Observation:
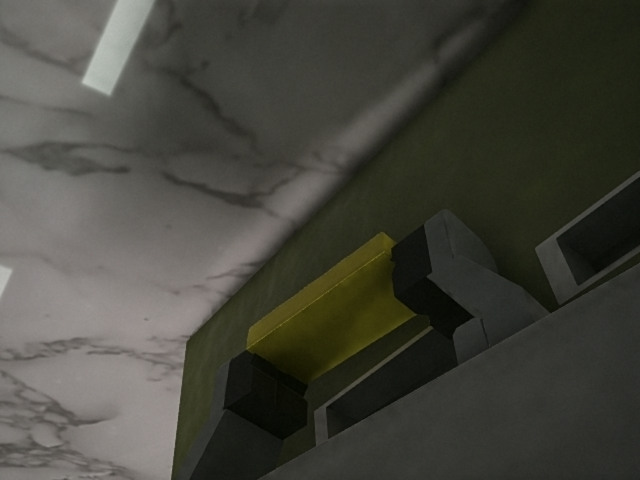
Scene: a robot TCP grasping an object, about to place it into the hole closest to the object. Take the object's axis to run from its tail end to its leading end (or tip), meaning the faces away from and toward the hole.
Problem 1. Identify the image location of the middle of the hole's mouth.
[395, 382]
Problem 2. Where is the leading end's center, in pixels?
[368, 334]
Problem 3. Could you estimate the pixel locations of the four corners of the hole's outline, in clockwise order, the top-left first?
[325, 407], [468, 302], [482, 350], [329, 454]
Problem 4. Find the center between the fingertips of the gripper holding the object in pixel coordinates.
[344, 304]
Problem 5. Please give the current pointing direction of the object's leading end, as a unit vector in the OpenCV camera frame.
[0.70, 0.54, 0.46]
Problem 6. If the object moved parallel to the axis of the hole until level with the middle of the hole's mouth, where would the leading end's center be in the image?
[387, 343]
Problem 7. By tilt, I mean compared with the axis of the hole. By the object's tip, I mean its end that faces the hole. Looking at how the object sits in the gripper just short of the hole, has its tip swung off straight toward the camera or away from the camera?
Its tip has swung 1.6° away from the camera.
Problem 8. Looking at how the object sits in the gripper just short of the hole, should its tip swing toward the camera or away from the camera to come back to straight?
Its tip should swing 1.6° toward the camera.
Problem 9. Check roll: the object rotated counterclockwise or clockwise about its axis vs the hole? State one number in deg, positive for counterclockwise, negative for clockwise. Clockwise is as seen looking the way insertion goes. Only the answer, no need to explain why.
+0.9
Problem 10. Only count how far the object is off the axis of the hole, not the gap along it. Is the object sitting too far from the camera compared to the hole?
Yes
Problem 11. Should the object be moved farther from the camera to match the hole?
No
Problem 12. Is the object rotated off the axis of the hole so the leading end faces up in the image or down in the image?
Down
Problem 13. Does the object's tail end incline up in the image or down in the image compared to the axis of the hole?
Up
